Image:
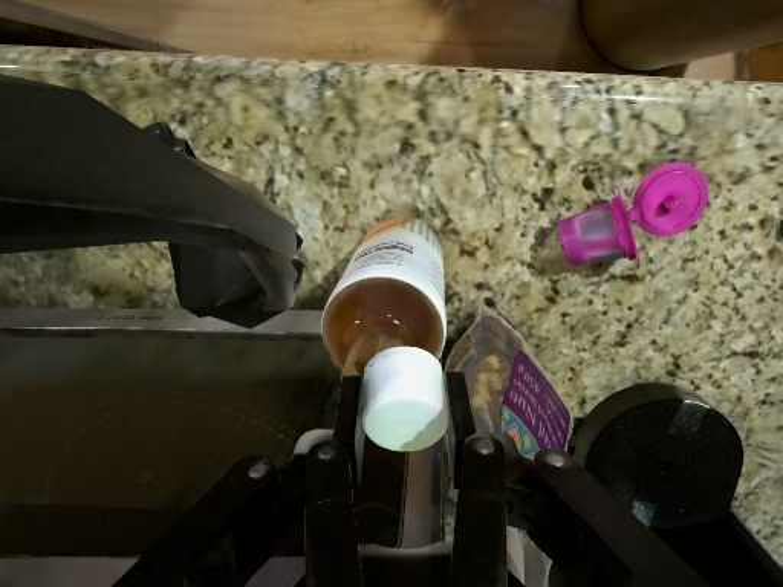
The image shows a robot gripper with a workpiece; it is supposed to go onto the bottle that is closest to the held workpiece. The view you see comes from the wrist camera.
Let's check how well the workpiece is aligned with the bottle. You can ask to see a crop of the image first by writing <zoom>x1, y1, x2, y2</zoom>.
<zoom>300, 250, 550, 500</zoom>
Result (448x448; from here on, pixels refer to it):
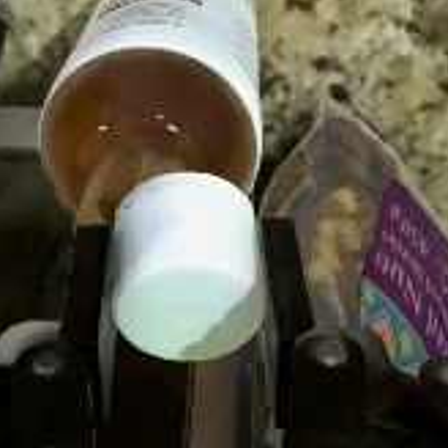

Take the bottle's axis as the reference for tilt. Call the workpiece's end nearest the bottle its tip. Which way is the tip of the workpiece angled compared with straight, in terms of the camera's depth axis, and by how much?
Toward the camera, 17°

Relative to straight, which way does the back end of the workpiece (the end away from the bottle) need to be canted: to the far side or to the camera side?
Camera side

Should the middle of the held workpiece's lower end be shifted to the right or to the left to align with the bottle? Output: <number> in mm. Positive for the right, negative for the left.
-12

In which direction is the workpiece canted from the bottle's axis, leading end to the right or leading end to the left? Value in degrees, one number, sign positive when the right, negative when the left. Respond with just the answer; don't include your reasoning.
-6

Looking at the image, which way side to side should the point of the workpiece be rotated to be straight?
Right

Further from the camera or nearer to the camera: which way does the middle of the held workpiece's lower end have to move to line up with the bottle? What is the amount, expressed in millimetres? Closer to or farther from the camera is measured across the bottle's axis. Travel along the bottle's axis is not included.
further, 11 mm

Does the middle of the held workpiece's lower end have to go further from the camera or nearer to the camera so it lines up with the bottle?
further
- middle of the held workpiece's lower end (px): [184, 224]
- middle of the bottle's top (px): [128, 239]
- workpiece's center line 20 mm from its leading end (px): [185, 299]
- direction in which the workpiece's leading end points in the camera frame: [0.01, -0.60, 0.80]
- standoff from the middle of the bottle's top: 9 mm
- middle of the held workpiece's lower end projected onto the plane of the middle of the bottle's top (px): [186, 205]
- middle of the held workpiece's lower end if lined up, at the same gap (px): [123, 259]
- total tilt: 19 deg
